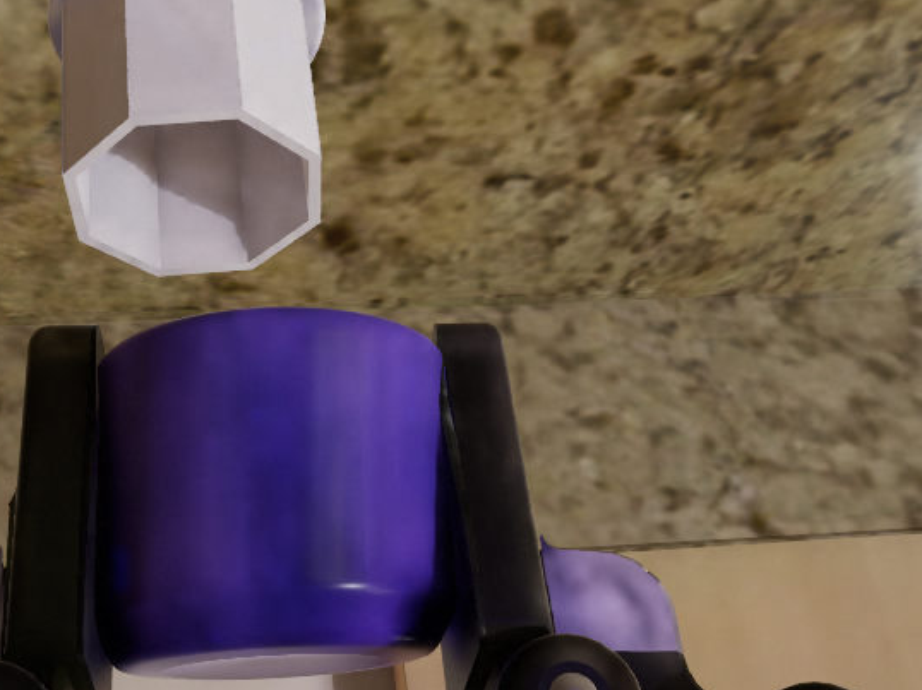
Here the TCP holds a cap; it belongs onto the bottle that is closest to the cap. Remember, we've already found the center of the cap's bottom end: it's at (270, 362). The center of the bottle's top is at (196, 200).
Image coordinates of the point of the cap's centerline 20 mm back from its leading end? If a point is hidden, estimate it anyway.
(278, 551)
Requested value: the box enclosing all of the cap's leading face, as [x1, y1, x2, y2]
[96, 300, 442, 411]
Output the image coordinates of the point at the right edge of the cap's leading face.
(441, 356)
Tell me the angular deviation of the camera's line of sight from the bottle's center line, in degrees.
51
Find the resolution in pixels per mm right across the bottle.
8.6
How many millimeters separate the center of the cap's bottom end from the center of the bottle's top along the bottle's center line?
25.8 mm
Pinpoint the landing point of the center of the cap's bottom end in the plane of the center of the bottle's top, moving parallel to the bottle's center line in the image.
(252, 172)
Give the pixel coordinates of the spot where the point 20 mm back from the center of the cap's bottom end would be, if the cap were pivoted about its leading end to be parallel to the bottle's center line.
(286, 537)
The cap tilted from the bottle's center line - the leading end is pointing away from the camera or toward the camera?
toward
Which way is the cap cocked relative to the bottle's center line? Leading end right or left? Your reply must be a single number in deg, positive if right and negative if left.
2
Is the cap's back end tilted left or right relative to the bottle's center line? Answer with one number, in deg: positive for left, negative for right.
2
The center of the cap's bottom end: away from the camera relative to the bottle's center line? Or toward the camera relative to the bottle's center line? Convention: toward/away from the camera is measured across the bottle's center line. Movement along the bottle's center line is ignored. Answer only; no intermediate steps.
toward
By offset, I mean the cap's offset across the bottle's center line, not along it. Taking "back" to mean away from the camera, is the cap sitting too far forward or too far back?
too far forward
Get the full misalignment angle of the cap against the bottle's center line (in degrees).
14
